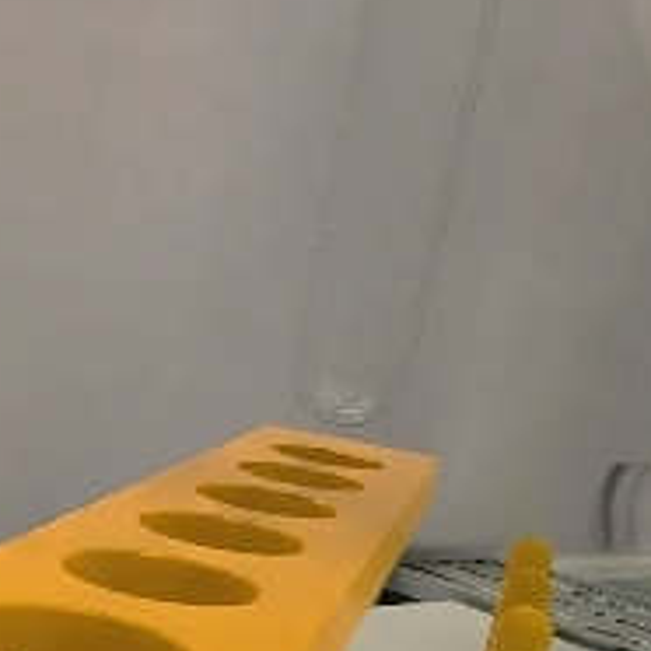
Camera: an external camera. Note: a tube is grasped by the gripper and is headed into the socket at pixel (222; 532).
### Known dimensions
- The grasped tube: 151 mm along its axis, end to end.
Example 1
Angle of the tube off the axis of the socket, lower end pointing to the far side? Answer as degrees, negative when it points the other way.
1

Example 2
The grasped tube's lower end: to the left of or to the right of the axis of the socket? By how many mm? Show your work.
Lower end at [336, 425], socket at [222, 532]
Gap along the axis ≈ 16.7 mm
Pushed straight in, it lands at [309, 554]
Its miss has a component of 89.4 px right
Scale that way ≈ 7.7 px/mm
Offset = 89.4 / 7.7 = 11.6 mm
Final answer: Right, 11.6 mm
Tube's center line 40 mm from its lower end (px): [413, 84]
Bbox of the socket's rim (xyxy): [140, 511, 305, 554]
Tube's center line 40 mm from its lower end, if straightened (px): [407, 84]
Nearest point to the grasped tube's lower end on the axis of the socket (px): [246, 406]
